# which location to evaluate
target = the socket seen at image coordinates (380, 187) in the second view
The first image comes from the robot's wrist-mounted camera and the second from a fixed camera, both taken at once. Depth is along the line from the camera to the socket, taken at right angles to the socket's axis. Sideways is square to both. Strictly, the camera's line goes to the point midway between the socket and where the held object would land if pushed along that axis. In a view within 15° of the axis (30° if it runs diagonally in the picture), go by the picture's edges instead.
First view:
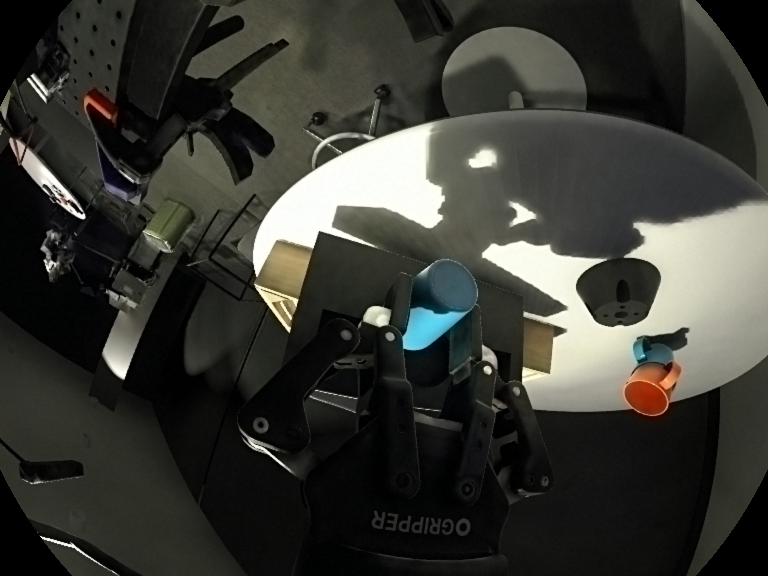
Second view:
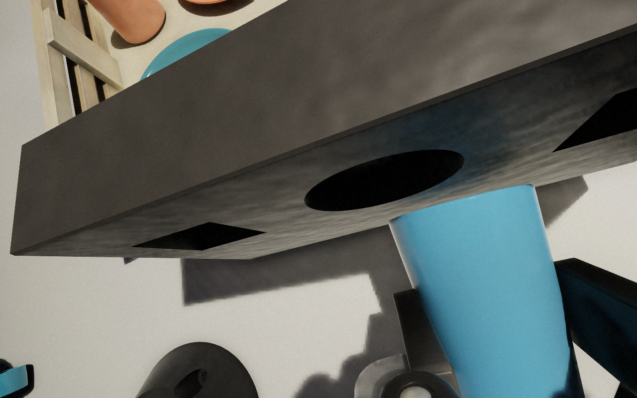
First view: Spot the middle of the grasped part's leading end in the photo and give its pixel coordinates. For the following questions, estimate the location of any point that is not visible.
(410, 319)
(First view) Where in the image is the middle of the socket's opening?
(427, 356)
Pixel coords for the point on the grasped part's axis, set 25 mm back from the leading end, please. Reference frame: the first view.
(428, 305)
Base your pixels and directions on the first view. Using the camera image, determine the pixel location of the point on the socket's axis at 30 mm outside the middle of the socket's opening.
(450, 350)
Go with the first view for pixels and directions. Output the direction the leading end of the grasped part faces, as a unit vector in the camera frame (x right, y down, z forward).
[-0.33, 0.42, 0.85]
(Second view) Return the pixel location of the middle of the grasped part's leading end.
(453, 204)
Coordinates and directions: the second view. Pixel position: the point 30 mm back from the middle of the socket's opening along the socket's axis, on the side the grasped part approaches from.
(412, 304)
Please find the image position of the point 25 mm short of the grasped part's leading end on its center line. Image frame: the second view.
(480, 287)
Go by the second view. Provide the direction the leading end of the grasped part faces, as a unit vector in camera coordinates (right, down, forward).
[-0.22, -0.96, 0.19]
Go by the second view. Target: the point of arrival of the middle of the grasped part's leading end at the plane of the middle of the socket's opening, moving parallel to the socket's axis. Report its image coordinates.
(447, 186)
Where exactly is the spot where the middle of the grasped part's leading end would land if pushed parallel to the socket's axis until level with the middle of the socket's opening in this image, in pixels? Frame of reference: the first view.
(406, 321)
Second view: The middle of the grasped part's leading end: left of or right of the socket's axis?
right
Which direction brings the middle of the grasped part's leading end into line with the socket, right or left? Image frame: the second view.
left
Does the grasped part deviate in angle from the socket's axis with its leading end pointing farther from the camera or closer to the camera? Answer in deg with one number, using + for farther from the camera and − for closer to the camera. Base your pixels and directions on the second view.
-5.8
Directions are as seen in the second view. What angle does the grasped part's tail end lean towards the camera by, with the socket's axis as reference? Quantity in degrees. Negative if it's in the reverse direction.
-5.8
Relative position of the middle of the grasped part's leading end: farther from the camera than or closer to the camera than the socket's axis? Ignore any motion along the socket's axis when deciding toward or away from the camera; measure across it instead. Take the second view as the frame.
farther
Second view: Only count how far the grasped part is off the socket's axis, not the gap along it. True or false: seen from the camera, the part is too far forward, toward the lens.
False
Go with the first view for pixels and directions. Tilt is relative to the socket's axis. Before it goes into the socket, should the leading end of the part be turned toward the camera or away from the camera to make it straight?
away
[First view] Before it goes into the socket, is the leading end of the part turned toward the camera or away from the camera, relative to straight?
toward
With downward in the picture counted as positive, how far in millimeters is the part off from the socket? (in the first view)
-26.6 mm
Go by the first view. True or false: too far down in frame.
False
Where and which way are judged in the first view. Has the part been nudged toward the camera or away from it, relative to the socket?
Toward it
